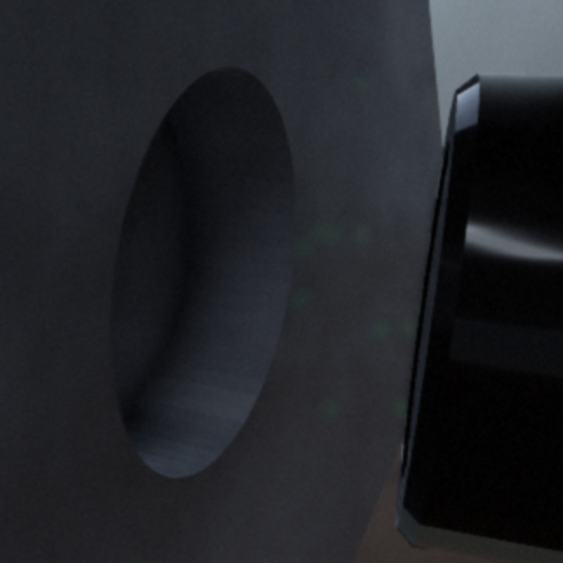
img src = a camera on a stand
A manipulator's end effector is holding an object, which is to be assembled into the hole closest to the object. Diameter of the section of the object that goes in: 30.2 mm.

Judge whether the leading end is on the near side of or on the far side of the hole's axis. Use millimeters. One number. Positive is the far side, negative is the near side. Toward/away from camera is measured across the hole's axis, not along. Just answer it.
-1.7
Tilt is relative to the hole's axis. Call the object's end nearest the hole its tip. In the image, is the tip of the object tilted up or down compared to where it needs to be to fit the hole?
down
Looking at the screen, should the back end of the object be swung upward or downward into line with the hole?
downward
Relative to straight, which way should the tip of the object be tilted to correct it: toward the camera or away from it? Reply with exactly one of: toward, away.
away
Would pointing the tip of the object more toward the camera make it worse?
Yes
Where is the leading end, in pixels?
[424, 311]
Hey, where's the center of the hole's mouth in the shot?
[216, 277]
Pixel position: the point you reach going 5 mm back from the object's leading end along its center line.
[513, 321]
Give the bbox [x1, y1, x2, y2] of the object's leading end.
[393, 73, 459, 542]
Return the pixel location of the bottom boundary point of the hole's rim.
[185, 477]
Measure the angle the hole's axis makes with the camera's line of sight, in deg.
66
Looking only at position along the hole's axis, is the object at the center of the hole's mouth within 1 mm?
no
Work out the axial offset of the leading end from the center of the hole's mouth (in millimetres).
15.1
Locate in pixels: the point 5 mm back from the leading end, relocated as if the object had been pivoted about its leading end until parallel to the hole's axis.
[512, 323]
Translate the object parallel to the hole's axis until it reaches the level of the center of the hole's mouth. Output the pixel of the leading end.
[205, 282]
